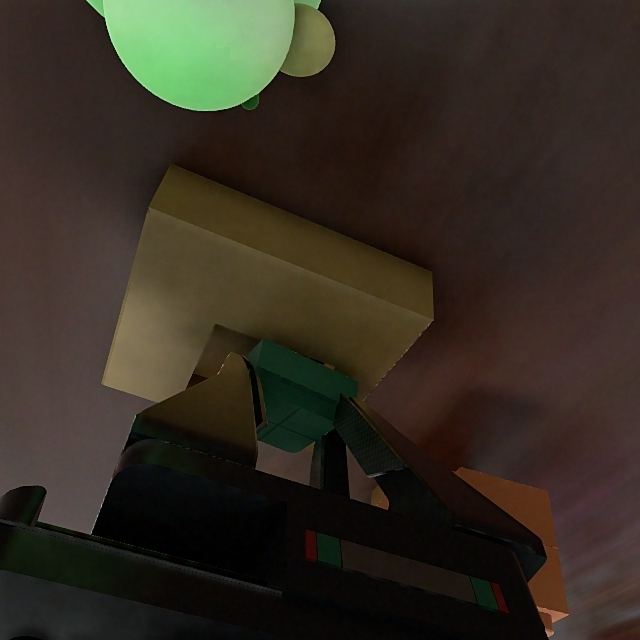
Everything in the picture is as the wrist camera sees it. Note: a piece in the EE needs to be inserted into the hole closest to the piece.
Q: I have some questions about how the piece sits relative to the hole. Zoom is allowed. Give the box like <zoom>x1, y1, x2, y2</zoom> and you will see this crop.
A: <zoom>130, 220, 470, 560</zoom>
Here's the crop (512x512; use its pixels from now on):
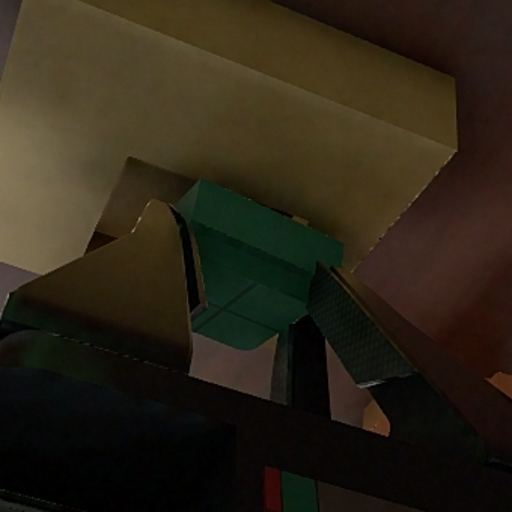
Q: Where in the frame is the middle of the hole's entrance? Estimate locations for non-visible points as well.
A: x=189, y=241
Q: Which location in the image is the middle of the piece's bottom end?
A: x=235, y=246
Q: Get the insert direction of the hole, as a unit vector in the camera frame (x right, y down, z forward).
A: [0.11, -0.72, 0.69]
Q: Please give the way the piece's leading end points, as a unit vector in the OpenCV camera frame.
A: [0.13, -0.77, 0.63]
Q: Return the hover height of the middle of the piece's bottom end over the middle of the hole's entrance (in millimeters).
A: 2 mm
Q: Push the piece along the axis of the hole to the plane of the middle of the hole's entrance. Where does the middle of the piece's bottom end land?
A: x=236, y=238
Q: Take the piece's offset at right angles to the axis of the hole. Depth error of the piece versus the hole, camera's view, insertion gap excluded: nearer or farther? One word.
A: nearer
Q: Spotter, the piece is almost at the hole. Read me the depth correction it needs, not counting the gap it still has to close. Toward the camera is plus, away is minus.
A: -4 mm
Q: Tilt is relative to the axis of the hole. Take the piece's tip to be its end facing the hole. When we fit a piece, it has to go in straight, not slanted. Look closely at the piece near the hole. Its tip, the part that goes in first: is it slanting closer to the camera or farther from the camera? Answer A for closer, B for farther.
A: A
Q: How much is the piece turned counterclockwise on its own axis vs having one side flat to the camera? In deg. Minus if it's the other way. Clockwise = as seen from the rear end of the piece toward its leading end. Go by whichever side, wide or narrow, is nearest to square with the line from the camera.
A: -23
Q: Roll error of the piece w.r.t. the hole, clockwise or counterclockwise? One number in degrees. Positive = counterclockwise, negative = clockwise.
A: -9
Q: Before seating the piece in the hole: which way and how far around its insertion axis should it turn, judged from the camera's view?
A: counterclockwise 9°
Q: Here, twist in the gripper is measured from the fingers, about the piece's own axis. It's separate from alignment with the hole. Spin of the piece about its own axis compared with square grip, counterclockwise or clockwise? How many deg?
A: clockwise, 8°
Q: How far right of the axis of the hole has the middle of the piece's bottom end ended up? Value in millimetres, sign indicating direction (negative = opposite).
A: 9
